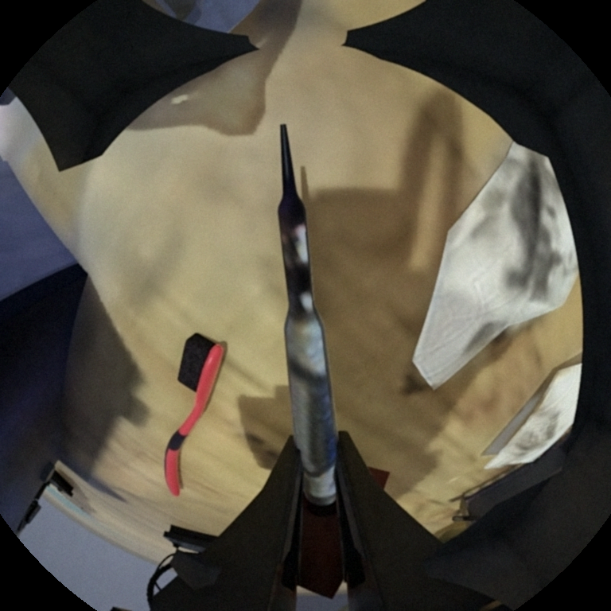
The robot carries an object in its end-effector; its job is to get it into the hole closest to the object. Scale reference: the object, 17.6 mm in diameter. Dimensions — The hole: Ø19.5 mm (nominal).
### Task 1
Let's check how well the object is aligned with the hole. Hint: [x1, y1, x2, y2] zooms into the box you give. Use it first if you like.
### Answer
[280, 430, 400, 550]
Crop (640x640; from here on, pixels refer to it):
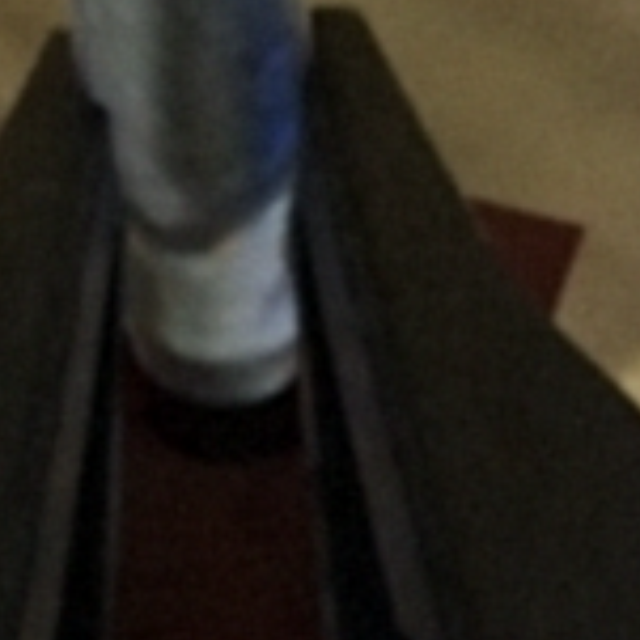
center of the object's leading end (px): (223, 328)
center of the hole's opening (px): (234, 372)
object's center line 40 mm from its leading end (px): (198, 106)
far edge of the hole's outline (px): (224, 285)
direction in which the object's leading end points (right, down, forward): [0.09, 0.91, 0.39]
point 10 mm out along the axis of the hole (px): (229, 330)
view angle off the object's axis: 25°
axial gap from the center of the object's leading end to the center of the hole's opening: 1.1 mm
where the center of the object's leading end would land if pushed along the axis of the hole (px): (224, 332)
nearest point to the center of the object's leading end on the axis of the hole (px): (233, 367)
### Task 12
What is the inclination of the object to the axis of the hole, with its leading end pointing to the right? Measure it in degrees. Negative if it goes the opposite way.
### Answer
0
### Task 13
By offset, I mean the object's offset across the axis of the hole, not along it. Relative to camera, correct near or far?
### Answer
Near
